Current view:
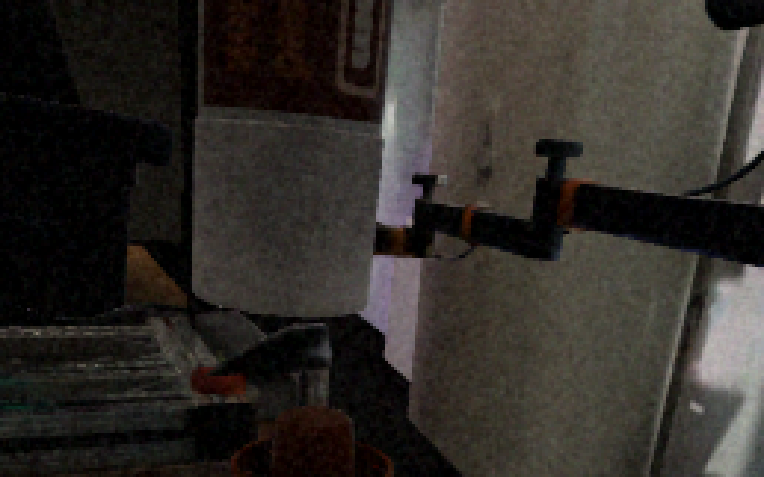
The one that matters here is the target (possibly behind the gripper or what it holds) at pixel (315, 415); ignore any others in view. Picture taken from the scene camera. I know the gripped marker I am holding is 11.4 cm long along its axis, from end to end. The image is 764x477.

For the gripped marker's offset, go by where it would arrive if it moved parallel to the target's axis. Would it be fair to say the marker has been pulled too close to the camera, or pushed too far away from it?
pulled
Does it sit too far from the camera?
No.
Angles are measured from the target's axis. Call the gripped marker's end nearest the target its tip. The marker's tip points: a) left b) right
a
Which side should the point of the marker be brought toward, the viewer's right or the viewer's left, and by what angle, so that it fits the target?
The viewer's right, 2°
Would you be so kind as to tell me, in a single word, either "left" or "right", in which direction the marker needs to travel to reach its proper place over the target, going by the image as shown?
right
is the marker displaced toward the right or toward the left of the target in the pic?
toward the left
